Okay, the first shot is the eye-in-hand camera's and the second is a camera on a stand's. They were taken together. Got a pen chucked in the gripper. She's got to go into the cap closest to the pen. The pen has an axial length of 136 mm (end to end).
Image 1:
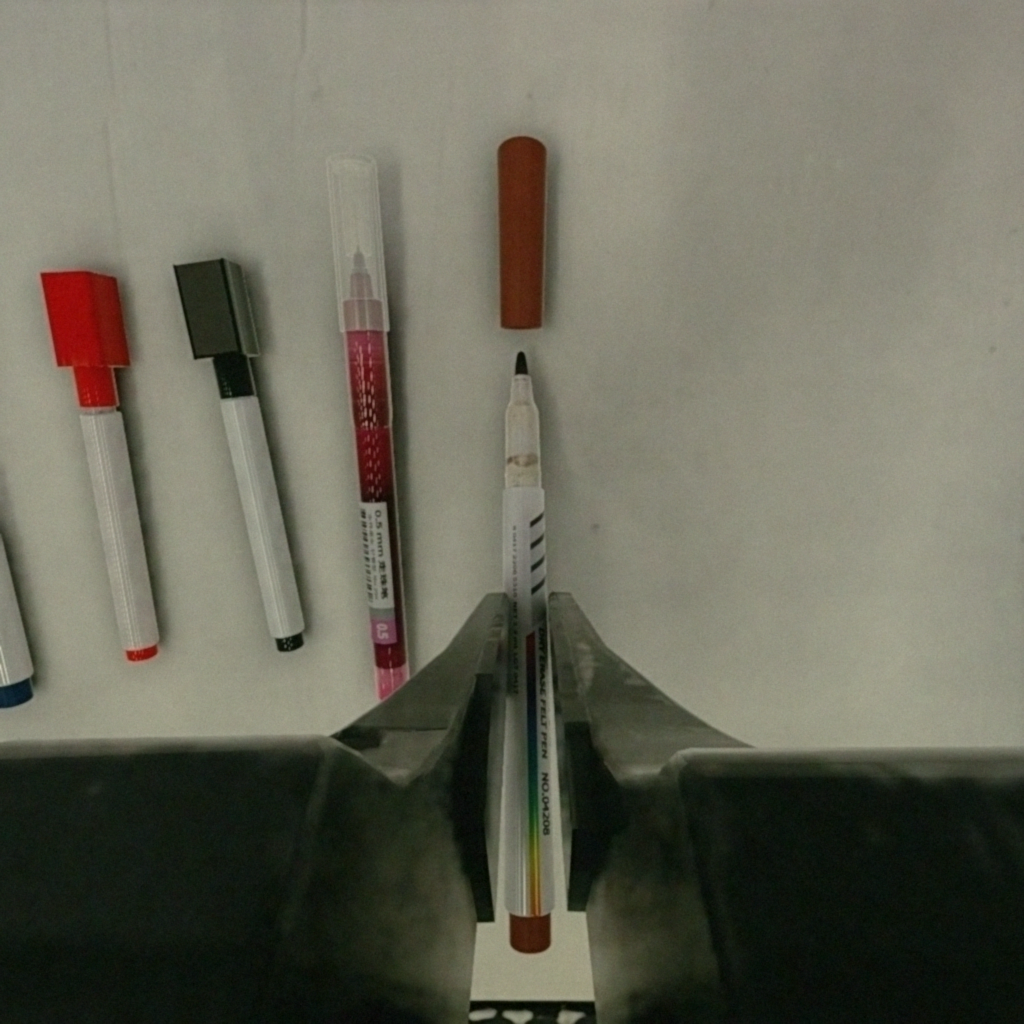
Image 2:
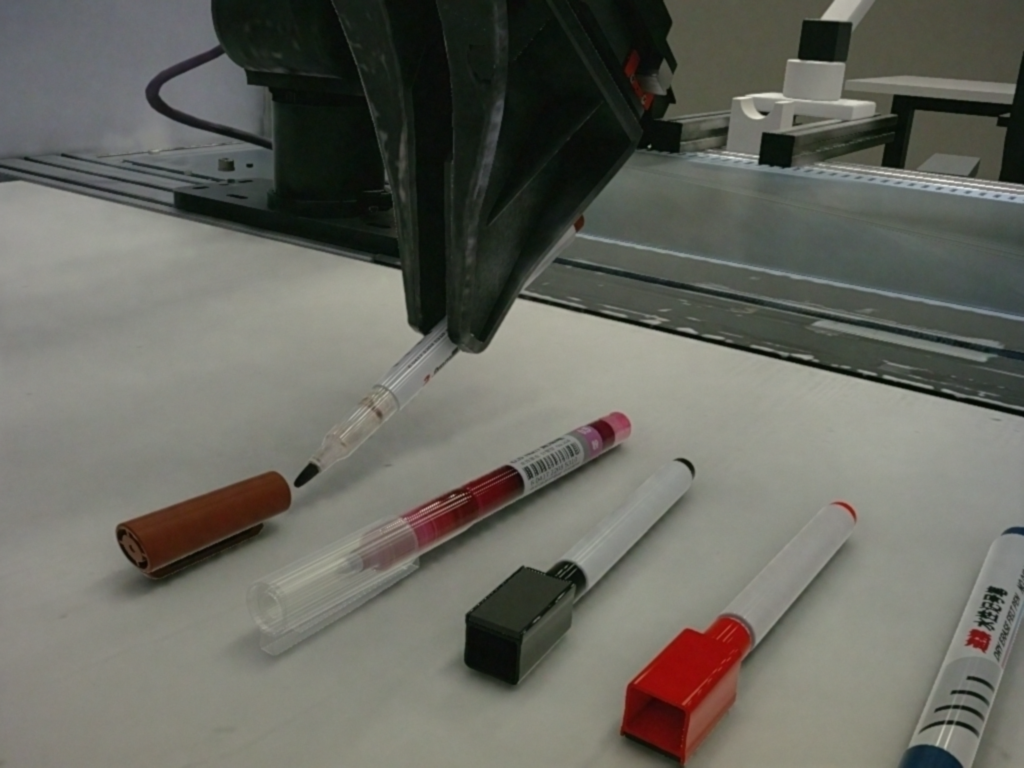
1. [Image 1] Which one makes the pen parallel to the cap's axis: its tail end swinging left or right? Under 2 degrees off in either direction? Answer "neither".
neither
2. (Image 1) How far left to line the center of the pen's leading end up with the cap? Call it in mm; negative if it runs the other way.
-0.1
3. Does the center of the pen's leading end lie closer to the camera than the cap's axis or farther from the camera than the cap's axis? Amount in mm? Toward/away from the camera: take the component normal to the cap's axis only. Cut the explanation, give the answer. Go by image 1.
Farther, 0.5 mm
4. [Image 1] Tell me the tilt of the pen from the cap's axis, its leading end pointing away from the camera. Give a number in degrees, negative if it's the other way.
24
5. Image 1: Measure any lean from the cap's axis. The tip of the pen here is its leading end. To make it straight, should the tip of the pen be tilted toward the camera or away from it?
The tip should be tilted 24° toward the camera.
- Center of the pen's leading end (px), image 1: [521, 351]
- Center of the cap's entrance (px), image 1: [521, 328]
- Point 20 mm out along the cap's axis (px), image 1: [521, 408]
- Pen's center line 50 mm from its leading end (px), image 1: [523, 545]
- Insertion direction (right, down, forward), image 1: [0.00, -0.97, -0.23]
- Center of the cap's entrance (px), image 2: [277, 491]
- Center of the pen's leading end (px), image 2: [294, 486]
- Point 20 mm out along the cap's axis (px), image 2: [336, 468]
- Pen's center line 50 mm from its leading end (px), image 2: [415, 370]
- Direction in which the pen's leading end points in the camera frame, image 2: [-0.55, 0.59, -0.59]
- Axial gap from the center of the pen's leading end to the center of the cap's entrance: 5.7 mm
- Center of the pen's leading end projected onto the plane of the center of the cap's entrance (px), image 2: [277, 493]
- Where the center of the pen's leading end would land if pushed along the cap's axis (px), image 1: [521, 328]
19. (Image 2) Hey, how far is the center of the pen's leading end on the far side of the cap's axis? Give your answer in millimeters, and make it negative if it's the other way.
0.2
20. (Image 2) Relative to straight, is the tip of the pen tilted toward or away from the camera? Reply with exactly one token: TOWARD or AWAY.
AWAY
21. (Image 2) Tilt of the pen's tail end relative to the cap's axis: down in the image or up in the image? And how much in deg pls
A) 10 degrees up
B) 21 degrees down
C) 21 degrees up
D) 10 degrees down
C
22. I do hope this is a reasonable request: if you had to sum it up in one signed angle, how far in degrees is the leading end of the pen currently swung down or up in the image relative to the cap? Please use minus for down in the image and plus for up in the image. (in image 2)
-21°
